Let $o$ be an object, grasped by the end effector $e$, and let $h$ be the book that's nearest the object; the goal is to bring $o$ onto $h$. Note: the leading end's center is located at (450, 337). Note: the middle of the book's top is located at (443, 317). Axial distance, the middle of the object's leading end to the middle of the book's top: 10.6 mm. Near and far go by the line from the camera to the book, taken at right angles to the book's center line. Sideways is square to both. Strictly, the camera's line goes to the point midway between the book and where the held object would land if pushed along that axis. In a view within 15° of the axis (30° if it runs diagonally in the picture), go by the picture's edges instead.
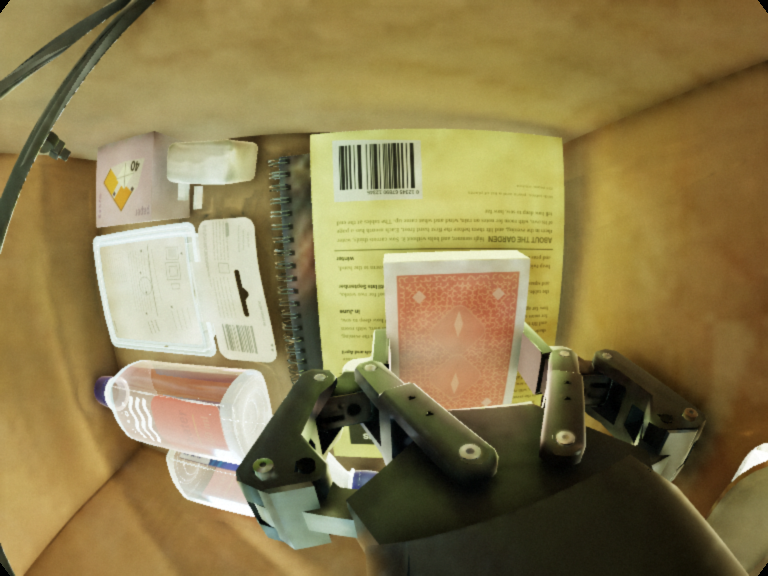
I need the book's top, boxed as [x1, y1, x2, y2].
[306, 134, 562, 457]

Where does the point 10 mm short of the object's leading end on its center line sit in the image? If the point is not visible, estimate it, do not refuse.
(453, 346)

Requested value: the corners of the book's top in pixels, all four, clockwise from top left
(306, 134), (562, 137), (533, 447), (333, 457)

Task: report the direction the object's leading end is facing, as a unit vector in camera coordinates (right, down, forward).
[0.02, -0.31, 0.95]

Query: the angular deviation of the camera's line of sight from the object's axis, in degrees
29°

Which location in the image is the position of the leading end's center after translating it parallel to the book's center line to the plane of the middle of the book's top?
(447, 330)

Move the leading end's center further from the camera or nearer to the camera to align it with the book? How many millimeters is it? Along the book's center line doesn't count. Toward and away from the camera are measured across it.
nearer, 8 mm

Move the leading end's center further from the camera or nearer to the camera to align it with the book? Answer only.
nearer

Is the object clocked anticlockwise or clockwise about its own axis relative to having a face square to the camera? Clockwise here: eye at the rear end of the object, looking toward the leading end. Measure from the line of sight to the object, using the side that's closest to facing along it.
clockwise

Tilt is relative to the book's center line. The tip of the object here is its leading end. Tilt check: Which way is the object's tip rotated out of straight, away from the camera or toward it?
The tip is rotated 5° toward the camera.

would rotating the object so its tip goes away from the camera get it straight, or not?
yes

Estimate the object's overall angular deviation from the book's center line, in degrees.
5°
